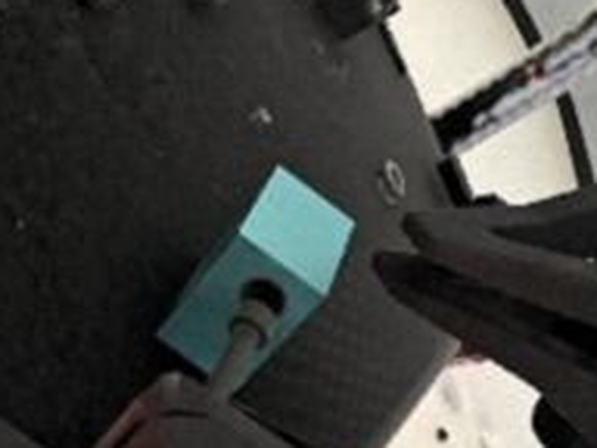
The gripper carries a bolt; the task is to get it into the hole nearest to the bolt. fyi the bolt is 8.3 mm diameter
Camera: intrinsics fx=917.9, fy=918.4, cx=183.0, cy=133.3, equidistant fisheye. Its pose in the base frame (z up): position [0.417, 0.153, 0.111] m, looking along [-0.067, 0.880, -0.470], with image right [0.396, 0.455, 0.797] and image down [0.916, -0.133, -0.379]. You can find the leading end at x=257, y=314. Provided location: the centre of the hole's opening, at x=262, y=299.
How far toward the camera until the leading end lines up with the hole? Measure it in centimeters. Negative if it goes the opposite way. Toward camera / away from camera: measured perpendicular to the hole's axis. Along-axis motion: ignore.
-0.20
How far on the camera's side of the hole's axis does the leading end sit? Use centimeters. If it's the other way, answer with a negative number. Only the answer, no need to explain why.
0.20
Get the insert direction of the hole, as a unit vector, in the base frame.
[-0.27, 0.96, 0.00]
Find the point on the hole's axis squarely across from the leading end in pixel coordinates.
x=251, y=321
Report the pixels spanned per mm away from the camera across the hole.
4.1
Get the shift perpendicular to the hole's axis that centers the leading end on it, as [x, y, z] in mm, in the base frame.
[0.9, 0.3, -1.8]
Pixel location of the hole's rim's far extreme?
x=254, y=315
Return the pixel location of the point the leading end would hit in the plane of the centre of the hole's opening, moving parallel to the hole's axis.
x=268, y=292
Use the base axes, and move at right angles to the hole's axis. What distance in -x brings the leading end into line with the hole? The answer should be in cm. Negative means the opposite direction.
-0.09
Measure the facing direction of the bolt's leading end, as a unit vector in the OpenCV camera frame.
[0.41, -0.53, 0.74]
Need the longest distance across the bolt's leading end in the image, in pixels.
43 px
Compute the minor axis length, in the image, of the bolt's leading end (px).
28 px
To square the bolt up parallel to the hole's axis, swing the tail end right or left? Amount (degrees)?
right, 1 degree
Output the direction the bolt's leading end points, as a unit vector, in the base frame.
[-0.37, 0.91, 0.18]
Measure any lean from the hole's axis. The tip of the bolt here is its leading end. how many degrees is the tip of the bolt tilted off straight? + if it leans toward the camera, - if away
+12°
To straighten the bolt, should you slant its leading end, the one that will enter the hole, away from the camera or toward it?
away
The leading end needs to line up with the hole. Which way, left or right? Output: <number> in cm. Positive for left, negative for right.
0.04
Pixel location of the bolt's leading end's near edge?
x=263, y=301
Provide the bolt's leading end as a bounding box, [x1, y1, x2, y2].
[237, 298, 277, 330]
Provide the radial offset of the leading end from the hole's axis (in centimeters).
0.20 cm
